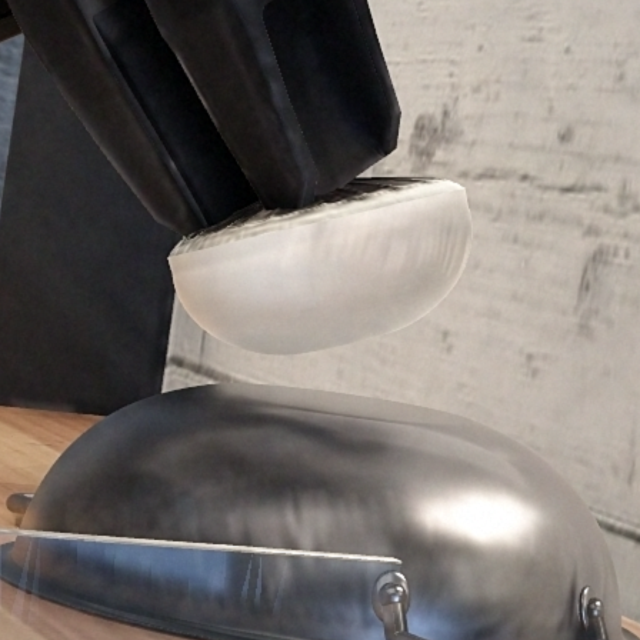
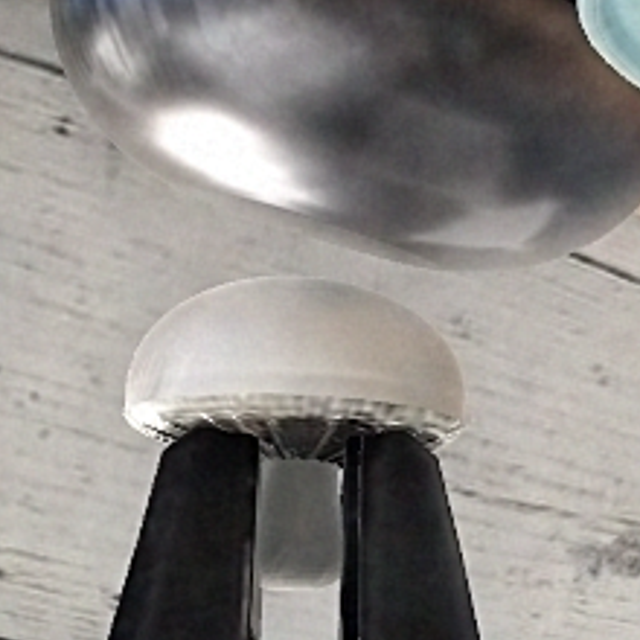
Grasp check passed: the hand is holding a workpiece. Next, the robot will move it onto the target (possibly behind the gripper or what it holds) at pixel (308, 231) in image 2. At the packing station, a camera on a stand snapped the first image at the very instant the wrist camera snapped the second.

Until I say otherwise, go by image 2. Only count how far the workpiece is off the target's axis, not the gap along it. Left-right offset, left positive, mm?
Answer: -1.9 mm

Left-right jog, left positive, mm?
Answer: 1.9 mm

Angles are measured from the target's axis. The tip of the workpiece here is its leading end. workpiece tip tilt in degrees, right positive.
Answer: -13

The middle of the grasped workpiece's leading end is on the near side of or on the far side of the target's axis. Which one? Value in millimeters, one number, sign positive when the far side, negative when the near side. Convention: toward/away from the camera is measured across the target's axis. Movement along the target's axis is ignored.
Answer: -0.3

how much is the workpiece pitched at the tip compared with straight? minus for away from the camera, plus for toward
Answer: -16°

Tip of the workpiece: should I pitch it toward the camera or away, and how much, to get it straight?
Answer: Toward, 16°
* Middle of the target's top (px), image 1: (344, 401)
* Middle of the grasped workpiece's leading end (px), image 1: (342, 344)
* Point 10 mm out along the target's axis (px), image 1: (353, 334)
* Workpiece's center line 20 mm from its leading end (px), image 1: (313, 211)
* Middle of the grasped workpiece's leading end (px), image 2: (303, 292)
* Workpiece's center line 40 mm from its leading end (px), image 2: (286, 589)
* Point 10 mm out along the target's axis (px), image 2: (287, 301)
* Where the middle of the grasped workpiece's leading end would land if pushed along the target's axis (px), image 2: (321, 235)
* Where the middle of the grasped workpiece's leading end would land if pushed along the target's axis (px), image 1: (334, 399)

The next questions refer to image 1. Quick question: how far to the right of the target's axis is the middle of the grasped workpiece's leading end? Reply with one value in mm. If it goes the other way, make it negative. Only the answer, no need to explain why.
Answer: -1.5

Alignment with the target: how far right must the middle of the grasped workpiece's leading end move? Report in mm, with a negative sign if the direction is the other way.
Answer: 1.5
